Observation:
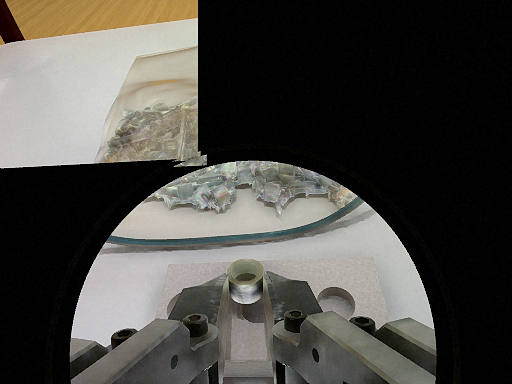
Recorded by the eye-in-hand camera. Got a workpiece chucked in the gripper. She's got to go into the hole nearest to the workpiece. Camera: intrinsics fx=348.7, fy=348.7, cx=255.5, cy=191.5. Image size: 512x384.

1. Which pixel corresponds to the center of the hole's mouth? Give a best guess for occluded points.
(258, 305)
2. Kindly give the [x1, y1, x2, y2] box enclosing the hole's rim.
[240, 288, 277, 323]
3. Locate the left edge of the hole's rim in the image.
(240, 309)
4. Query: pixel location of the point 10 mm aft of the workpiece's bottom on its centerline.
(245, 274)
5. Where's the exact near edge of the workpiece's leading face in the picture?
(250, 305)
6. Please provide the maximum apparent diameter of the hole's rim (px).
38
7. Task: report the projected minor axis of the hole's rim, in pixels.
34
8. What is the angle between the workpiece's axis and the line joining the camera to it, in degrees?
43
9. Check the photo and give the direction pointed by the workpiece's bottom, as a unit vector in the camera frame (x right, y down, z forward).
[0.06, 0.85, 0.52]
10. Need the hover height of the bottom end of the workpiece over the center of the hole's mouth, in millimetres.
7.1
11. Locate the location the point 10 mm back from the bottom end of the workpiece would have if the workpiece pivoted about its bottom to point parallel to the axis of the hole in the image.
(244, 278)
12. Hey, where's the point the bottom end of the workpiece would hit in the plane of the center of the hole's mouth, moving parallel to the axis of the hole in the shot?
(249, 301)
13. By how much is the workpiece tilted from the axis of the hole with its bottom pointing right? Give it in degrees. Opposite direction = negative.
-4
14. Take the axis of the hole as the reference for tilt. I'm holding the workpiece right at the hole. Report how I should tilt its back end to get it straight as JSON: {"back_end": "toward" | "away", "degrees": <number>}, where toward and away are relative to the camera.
{"back_end": "toward", "degrees": 11}
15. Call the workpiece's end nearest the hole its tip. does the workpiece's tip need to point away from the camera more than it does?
yes
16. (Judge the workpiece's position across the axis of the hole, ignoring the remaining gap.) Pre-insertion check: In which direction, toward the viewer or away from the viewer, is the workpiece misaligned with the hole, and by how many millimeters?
Away from the viewer, 2.9 mm
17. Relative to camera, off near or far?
Far
